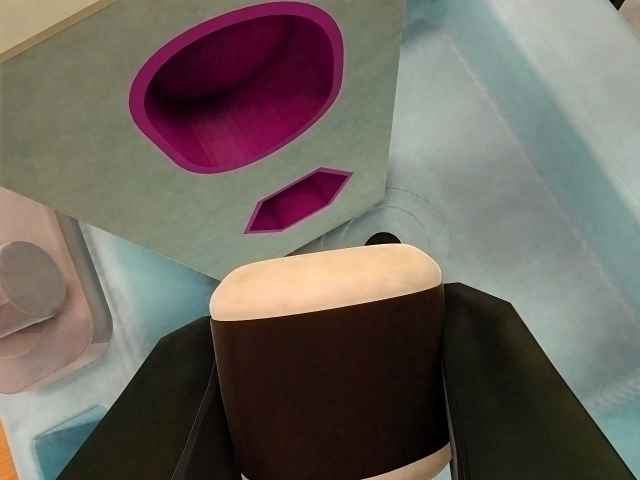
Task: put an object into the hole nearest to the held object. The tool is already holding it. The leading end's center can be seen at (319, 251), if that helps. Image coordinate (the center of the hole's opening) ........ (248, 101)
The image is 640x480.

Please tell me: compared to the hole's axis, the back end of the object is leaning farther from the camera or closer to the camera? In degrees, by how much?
12° farther
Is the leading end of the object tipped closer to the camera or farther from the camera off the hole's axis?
closer
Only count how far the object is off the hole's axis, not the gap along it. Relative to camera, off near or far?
Near
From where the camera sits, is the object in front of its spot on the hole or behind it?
in front
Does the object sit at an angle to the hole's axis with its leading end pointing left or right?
right
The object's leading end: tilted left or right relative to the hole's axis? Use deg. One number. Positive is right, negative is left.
+21
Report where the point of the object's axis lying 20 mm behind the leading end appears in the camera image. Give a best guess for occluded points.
(337, 377)
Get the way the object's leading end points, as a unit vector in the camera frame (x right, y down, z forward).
[-0.14, -0.99, 0.04]
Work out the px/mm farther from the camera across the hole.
2.8
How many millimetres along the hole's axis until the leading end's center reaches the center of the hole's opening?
37.3 mm
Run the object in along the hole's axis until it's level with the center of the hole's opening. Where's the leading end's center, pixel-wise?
(220, 74)
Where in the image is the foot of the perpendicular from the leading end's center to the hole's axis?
(337, 257)
